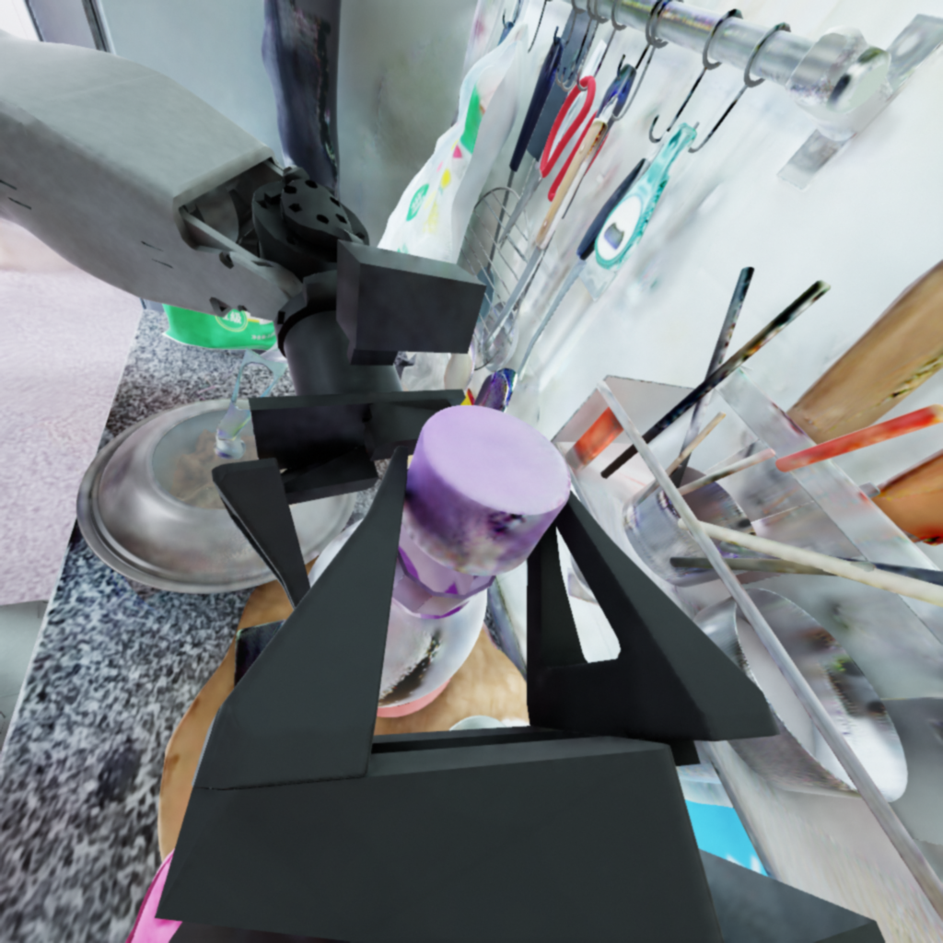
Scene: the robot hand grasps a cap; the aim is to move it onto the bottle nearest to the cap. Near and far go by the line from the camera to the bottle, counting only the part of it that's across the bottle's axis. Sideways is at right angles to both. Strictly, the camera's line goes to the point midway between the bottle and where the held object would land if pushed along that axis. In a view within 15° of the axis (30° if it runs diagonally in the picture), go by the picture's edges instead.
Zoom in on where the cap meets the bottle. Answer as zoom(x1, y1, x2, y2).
zoom(350, 410, 600, 660)
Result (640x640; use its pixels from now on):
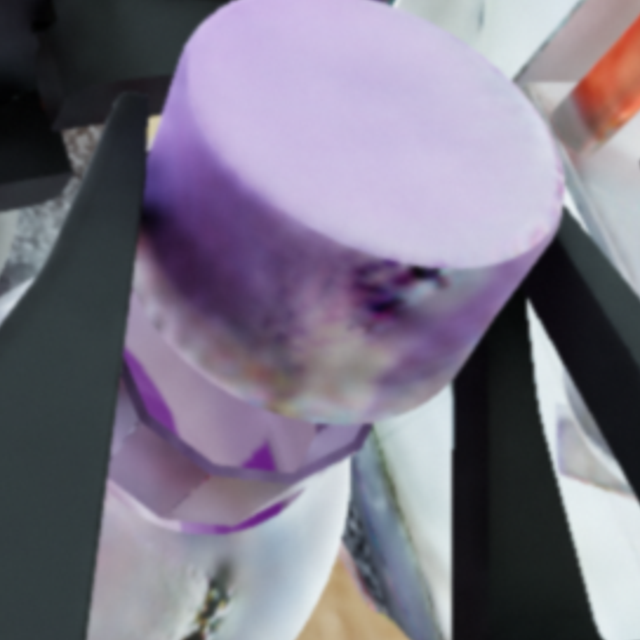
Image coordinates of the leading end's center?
(307, 257)
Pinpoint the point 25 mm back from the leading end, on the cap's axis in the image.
(375, 123)
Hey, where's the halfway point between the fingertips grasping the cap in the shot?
(317, 149)
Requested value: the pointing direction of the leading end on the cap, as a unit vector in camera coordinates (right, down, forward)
[-0.32, 0.69, 0.65]
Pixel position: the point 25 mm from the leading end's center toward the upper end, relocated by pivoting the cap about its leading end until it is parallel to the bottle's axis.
(391, 155)
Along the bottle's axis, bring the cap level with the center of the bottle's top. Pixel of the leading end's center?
(276, 294)
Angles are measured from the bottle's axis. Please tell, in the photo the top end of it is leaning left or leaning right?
left
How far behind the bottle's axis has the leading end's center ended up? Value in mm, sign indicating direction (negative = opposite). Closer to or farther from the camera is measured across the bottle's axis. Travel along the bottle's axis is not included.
+6
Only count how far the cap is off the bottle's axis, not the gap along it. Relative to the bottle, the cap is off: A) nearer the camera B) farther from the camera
B
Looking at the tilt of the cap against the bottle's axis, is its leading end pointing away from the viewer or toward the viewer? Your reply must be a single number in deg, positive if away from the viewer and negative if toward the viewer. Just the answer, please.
-7
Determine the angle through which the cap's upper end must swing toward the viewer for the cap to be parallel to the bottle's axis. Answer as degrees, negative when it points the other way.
+7
